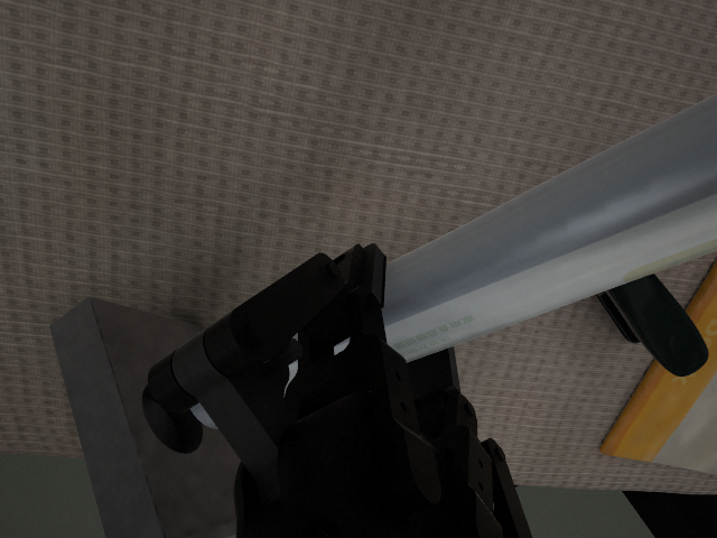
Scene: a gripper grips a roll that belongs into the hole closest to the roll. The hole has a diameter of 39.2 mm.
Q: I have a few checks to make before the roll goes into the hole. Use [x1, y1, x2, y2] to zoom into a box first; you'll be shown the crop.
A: [100, 320, 270, 490]
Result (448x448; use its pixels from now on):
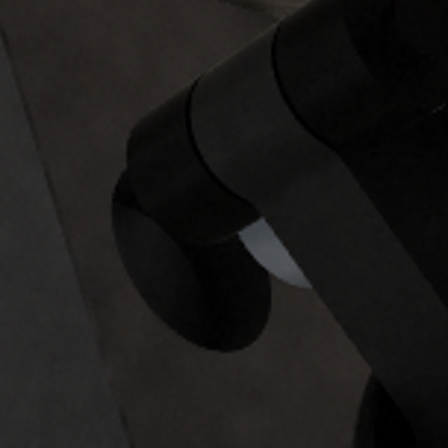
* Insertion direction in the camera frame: [-0.81, 0.57, 0.16]
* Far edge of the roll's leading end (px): (374, 146)
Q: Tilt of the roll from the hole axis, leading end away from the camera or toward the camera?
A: Away
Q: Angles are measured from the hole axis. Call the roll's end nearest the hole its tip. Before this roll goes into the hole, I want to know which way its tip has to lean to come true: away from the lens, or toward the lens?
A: Toward the lens
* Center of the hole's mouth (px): (195, 251)
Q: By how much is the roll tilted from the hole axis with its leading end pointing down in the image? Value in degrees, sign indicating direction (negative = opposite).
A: -7
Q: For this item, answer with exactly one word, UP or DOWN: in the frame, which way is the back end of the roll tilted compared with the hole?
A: DOWN
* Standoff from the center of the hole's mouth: 17.8 mm
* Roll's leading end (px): (307, 187)
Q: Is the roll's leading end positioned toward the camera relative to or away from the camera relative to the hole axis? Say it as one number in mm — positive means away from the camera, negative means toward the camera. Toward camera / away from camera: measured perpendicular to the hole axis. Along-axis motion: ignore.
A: 13.5
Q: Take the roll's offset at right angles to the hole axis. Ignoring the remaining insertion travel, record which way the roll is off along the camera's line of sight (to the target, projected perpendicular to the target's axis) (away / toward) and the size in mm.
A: Away, 13.5 mm
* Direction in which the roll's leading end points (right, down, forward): [-0.75, 0.39, 0.54]
